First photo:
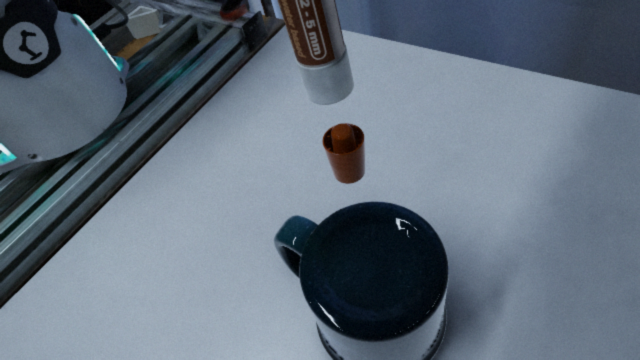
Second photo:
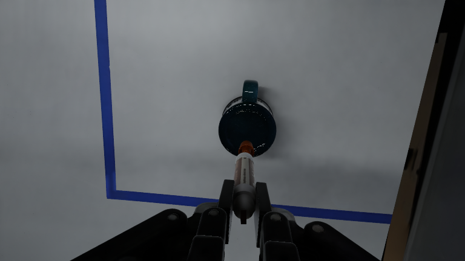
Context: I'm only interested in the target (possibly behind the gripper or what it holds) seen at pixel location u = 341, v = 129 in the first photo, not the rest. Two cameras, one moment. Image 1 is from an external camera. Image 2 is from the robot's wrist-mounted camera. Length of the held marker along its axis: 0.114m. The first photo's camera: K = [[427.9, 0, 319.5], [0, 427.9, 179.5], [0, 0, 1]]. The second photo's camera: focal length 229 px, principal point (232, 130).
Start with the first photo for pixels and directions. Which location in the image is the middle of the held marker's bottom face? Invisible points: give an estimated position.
(330, 88)

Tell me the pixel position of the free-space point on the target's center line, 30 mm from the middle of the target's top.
(330, 72)

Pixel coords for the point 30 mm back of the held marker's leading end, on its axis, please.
(310, 15)

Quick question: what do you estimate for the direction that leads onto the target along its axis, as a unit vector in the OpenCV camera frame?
[0.17, 0.60, 0.78]

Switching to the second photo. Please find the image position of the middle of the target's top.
(246, 153)

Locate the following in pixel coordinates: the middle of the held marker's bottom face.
(244, 160)

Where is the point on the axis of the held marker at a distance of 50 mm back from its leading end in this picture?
(244, 178)

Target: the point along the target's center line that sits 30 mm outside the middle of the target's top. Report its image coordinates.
(246, 163)

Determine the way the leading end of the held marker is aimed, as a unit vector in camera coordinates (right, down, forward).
[0.06, -0.16, 0.99]

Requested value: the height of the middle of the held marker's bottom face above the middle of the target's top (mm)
23.3 mm

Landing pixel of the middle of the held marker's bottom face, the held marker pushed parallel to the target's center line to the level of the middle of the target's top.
(244, 153)

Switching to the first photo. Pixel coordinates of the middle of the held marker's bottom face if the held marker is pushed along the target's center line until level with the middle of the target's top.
(338, 132)

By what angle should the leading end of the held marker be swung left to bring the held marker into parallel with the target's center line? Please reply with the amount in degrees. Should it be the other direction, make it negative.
3

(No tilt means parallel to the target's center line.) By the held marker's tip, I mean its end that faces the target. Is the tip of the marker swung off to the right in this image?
Yes.

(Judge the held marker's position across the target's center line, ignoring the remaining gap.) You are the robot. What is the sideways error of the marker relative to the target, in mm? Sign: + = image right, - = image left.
-1.3 mm

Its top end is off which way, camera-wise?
Away from the camera.

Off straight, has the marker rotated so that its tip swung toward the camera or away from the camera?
Toward the camera

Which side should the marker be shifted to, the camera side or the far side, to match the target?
The far side, 1.1 mm.

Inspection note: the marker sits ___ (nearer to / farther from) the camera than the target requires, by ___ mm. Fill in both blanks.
Nearer to, 1.1 mm

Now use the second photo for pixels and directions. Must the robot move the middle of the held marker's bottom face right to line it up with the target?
Yes

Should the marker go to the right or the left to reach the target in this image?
The right

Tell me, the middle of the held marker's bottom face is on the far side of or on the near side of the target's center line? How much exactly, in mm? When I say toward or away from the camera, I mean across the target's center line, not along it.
Near side, 0.4 mm
